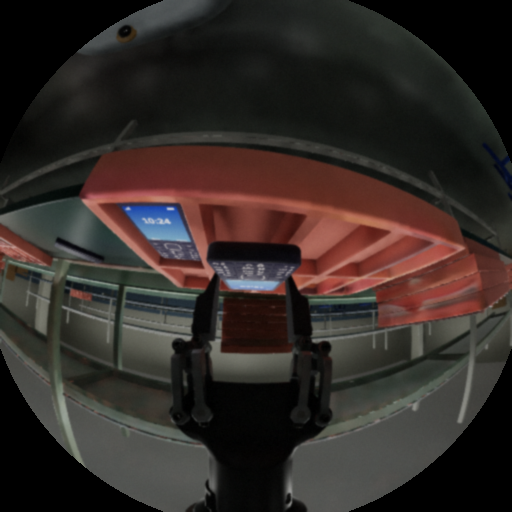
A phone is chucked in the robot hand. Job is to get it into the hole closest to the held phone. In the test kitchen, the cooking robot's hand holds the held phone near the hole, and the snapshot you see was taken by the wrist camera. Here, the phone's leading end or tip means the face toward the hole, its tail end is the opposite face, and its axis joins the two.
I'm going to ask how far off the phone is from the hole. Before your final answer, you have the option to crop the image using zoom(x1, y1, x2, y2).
zoom(150, 100, 380, 330)
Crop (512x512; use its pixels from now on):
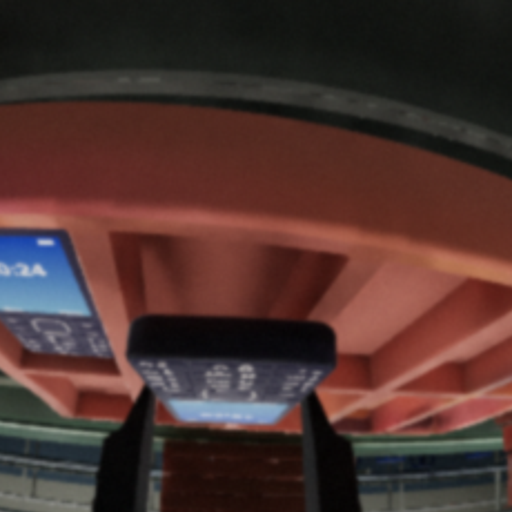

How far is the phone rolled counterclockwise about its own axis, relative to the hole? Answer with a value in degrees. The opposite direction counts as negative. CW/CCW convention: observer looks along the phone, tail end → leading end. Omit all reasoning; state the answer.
+6.3

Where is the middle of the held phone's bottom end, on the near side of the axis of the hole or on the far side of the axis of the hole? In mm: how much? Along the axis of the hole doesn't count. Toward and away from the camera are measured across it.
Can't tell exactly from this view: probably between 6.0 mm to the near side and 5.0 mm to the far side. A closer look or another angle would help.

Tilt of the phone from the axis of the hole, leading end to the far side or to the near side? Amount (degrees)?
2.7° to the near side

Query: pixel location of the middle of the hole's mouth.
[210, 337]

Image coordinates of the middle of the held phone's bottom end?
[229, 372]

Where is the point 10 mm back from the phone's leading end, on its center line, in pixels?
[228, 396]

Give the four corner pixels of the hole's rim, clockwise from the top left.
[108, 230], [351, 255], [255, 385], [142, 377]

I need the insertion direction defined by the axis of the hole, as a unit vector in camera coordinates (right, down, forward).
[0.03, -0.94, 0.34]

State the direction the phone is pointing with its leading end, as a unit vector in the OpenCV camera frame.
[0.03, -0.95, 0.30]

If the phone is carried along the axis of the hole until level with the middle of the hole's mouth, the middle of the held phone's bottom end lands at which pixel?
[230, 340]
